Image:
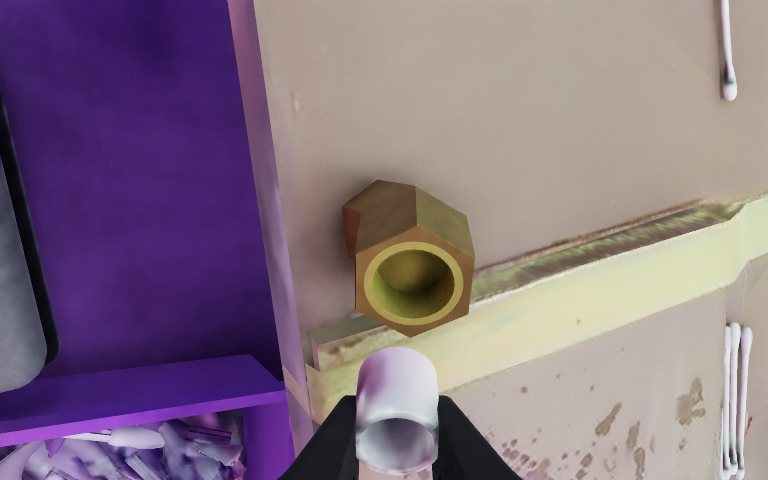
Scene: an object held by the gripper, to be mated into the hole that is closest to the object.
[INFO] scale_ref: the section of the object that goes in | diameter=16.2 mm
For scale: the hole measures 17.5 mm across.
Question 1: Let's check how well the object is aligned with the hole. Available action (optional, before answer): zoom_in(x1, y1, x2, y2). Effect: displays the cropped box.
zoom_in(290, 190, 580, 480)
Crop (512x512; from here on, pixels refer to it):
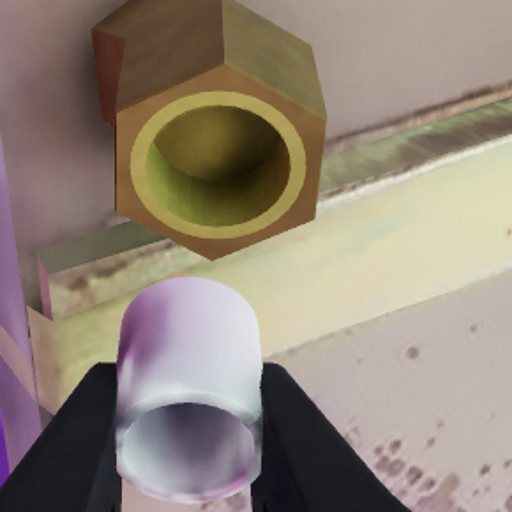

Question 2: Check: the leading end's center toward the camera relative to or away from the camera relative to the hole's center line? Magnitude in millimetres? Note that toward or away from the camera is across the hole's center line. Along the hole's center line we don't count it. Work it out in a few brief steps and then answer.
Leading end at (189, 328), hole at (217, 168)
Gap along the axis ≈ 13.6 mm
Pushed straight in, it lands at (190, 254)
Its miss has a component of 86.8 px away from the camera
Scale that way ≈ 6.59 px/mm
Offset = 86.8 / 6.59 = 13.2 mm
Answer: away, 13.2 mm
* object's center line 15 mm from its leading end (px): (188, 430)
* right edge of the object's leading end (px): (258, 328)
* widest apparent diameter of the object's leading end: 137 px
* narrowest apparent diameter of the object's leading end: 103 px
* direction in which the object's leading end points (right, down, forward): [0.03, -0.49, 0.87]
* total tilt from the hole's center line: 1°
